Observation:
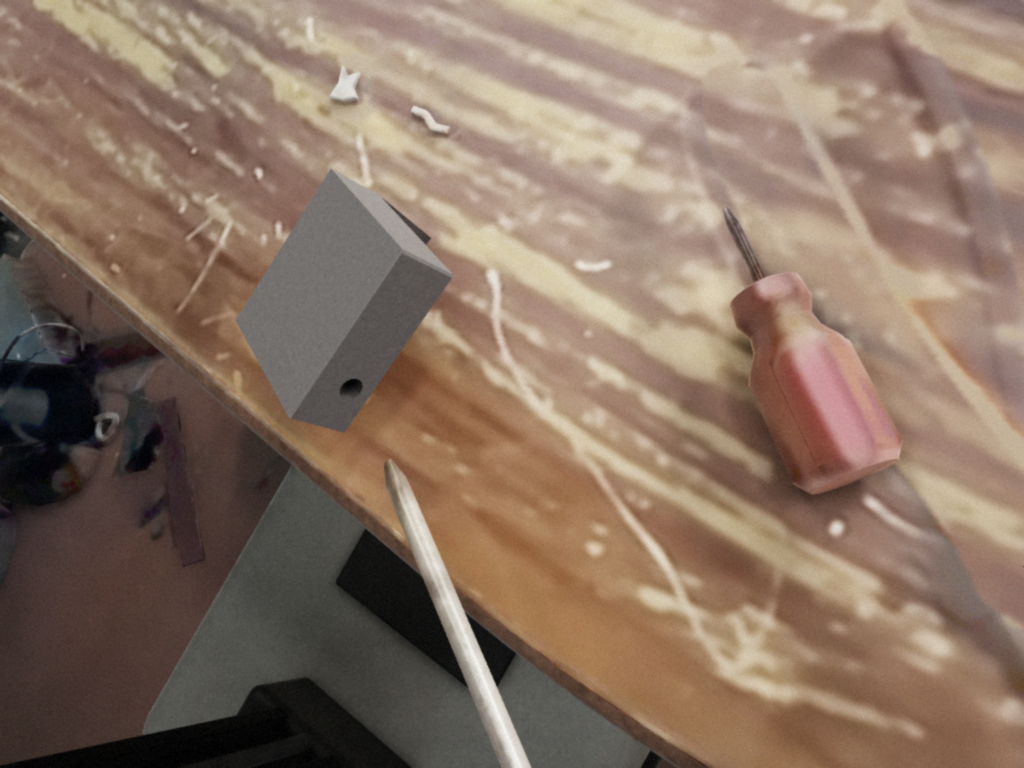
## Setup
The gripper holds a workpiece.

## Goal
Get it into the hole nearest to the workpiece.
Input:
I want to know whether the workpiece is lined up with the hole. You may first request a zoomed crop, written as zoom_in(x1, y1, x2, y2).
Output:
zoom_in(320, 320, 560, 560)
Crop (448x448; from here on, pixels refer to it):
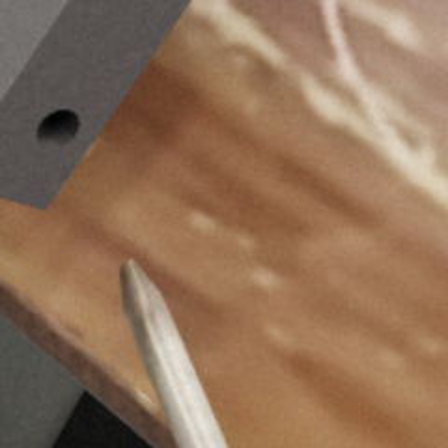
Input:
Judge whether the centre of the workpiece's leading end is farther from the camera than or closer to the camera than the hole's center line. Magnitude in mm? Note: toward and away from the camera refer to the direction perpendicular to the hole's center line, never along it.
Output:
1 mm closer
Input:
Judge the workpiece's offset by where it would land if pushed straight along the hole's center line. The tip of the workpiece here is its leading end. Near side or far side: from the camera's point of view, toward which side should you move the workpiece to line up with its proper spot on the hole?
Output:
Far side
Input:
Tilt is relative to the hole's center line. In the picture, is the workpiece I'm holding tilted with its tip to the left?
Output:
No
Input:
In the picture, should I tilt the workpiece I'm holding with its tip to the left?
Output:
Yes
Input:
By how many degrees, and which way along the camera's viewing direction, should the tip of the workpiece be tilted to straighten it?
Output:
16.8° away from the camera
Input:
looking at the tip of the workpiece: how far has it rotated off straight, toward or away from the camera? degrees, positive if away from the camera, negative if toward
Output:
-16.8°
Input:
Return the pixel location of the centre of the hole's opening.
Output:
(58, 128)
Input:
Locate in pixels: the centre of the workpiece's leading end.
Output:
(125, 263)
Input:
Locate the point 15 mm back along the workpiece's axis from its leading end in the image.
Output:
(174, 380)
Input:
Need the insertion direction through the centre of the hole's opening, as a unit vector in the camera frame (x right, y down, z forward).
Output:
[-0.50, -0.57, 0.65]
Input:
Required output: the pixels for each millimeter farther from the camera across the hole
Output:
5.9
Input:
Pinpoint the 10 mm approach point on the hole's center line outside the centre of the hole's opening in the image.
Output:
(89, 177)
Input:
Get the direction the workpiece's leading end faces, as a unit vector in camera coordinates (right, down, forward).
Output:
[-0.42, -0.80, 0.43]
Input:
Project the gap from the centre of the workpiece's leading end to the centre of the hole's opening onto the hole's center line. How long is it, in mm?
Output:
26 mm
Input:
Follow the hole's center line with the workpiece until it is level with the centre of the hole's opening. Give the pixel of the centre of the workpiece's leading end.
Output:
(40, 130)
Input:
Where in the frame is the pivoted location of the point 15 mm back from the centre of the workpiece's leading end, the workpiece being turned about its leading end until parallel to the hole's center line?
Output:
(182, 353)
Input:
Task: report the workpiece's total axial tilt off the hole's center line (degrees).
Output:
19.0
